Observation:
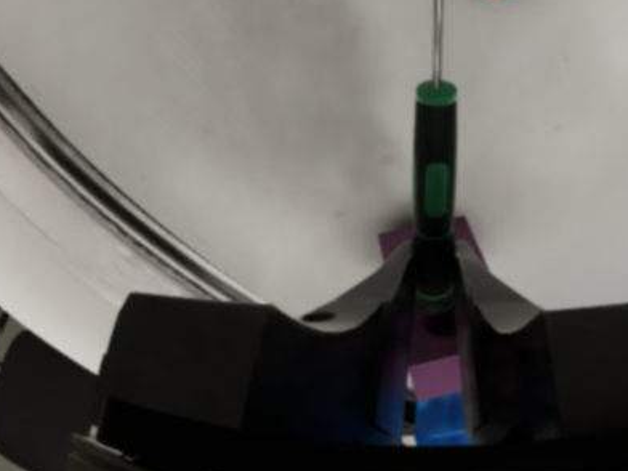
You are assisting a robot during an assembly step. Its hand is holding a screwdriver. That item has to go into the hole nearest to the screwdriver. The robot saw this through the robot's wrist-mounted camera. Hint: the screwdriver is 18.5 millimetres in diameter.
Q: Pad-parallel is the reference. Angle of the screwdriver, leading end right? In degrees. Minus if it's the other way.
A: -3

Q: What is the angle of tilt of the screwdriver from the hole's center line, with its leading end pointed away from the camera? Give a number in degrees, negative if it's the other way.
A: 5

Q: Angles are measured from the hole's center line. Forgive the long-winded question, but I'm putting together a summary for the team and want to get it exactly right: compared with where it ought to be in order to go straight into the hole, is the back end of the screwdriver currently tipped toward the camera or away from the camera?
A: Toward

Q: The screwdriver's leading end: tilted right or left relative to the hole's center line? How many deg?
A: 3 deg left

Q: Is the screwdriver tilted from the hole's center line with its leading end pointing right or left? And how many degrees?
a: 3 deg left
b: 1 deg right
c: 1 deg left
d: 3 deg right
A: a

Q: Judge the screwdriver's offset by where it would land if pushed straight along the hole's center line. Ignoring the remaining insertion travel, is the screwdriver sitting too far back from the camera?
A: Yes.

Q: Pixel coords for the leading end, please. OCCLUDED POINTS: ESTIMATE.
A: (432, 297)

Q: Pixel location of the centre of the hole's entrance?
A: (445, 313)

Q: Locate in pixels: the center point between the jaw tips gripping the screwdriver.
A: (431, 233)

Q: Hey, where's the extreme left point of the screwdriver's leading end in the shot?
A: (411, 298)

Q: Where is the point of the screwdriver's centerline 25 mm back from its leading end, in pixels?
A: (433, 264)

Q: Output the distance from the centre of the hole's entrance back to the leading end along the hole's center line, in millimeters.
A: 10

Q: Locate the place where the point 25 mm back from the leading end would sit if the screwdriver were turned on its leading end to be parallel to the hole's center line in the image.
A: (428, 260)

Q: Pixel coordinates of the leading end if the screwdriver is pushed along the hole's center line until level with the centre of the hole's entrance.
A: (433, 309)
